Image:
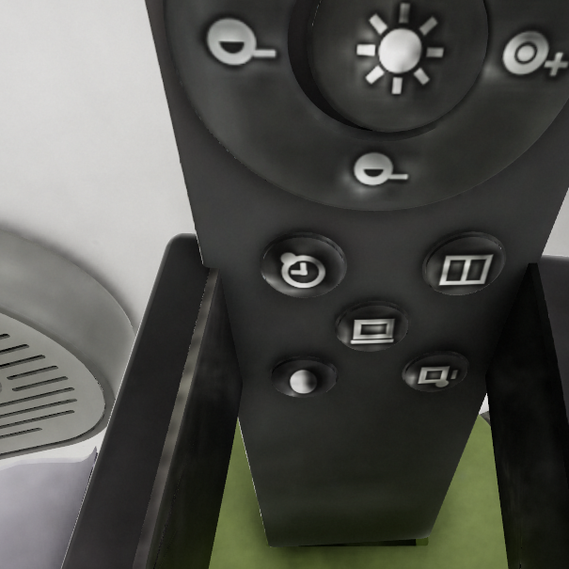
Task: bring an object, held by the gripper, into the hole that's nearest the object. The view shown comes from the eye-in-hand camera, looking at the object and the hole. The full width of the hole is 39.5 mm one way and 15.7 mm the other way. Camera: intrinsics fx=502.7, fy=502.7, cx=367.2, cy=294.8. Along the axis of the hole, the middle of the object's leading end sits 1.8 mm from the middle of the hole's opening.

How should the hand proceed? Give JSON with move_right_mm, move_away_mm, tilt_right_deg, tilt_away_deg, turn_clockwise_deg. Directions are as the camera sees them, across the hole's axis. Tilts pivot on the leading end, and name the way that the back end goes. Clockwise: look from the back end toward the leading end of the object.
{"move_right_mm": -0.1, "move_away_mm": 0.5, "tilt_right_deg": 0, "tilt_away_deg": -1, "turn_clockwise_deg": 3}

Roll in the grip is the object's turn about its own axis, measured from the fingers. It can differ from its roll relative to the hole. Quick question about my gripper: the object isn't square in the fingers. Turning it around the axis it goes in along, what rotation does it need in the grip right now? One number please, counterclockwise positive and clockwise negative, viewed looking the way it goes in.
-5°

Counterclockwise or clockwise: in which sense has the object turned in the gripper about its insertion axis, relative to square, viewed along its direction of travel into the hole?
Counterclockwise
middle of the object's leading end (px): (348, 512)
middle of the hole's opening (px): (348, 513)
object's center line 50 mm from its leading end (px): (358, 399)
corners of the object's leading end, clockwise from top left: (271, 487), (420, 480), (429, 539), (268, 548)
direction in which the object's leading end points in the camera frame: [-0.06, 0.71, 0.70]
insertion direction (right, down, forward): [-0.05, 0.69, 0.72]
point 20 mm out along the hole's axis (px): (350, 479)
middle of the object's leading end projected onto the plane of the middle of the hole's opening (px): (348, 515)
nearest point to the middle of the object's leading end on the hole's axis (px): (348, 510)
